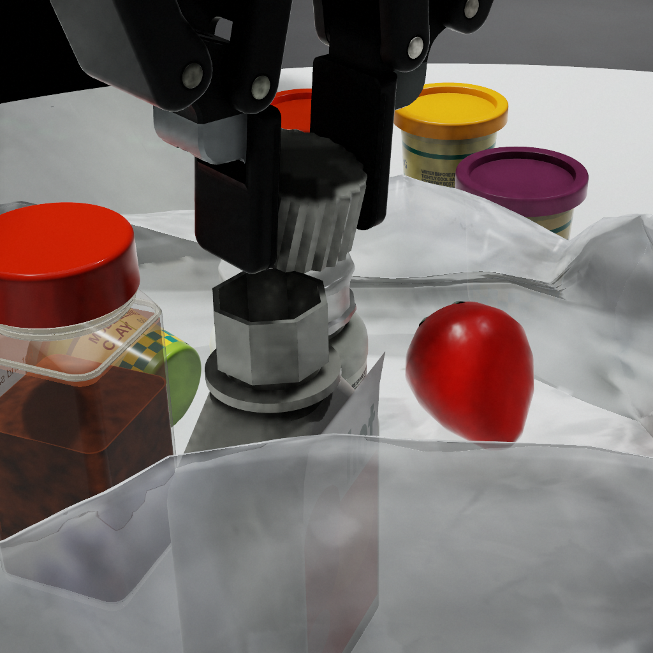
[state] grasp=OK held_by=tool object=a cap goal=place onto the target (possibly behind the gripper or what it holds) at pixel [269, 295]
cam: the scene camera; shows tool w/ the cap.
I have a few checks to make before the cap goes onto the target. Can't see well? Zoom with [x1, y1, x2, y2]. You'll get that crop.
[140, 110, 390, 360]
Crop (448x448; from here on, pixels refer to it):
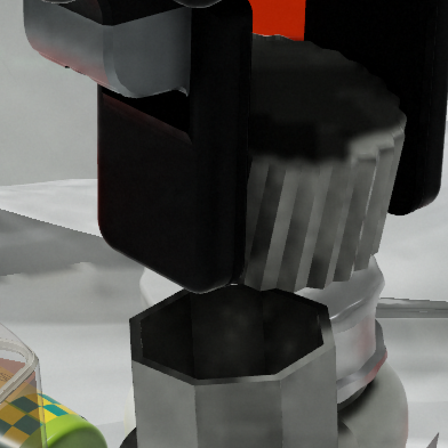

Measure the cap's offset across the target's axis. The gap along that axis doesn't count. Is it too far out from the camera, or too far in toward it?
Too far out from the camera, 15.6 mm.

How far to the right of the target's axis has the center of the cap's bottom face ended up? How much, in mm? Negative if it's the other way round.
3.9

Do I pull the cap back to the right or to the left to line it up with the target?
left

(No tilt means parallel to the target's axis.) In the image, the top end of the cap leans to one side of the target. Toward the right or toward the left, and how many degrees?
Toward the right, 12°

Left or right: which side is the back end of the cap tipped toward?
Right

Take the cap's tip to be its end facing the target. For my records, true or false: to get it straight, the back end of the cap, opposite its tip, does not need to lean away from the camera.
False

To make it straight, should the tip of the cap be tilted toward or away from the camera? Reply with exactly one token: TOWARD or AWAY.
TOWARD

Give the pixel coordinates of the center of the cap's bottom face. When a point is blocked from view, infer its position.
[256, 217]

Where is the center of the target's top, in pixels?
[231, 332]

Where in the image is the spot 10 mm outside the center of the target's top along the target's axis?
[228, 262]

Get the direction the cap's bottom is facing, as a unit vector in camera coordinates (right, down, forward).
[-0.19, 0.78, 0.60]

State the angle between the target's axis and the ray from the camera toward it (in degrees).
61

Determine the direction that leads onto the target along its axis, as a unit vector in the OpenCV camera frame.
[0.02, 0.86, 0.51]

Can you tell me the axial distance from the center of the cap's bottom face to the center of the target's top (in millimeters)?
8.4

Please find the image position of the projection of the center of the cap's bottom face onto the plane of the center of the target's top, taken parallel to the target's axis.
[259, 273]

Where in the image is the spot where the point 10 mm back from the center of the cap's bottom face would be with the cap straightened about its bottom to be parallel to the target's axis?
[254, 148]
